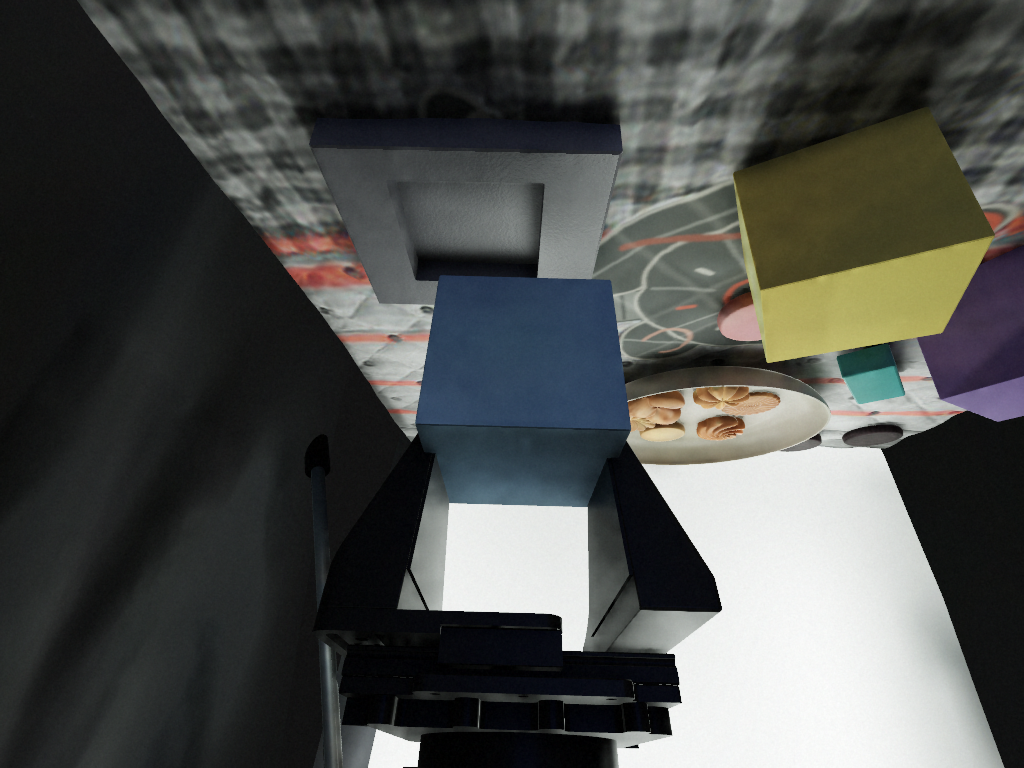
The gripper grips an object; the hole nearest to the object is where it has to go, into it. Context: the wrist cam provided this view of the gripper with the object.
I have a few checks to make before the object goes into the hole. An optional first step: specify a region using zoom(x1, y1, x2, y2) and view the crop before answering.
zoom(260, 70, 730, 540)
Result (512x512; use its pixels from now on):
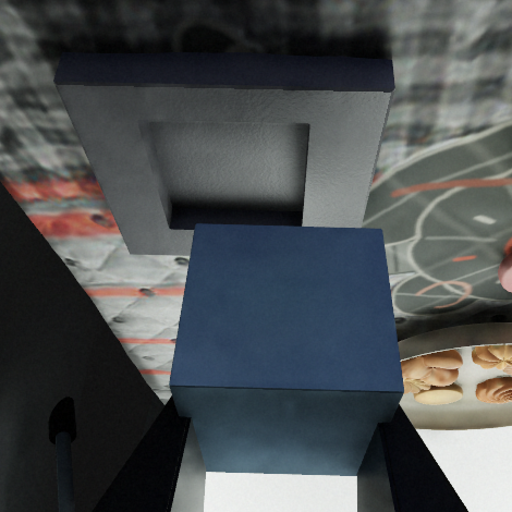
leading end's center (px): (285, 287)
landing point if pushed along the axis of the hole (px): (288, 187)
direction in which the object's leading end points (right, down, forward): [0.03, -0.82, 0.57]

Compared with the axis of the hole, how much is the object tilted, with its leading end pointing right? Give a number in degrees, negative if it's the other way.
0.3
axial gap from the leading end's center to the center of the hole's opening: 46.8 mm
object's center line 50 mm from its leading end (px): (283, 411)
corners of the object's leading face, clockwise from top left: (194, 222), (382, 227), (355, 338), (211, 334)

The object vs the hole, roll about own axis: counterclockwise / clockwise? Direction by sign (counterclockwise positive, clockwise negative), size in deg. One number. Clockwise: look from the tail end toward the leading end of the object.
-0.4

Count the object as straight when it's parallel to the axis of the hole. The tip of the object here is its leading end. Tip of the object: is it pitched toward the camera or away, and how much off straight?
Away, 9.8°

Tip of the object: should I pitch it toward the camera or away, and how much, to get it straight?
Toward, 9.8°

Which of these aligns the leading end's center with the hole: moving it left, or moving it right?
left
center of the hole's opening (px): (230, 183)
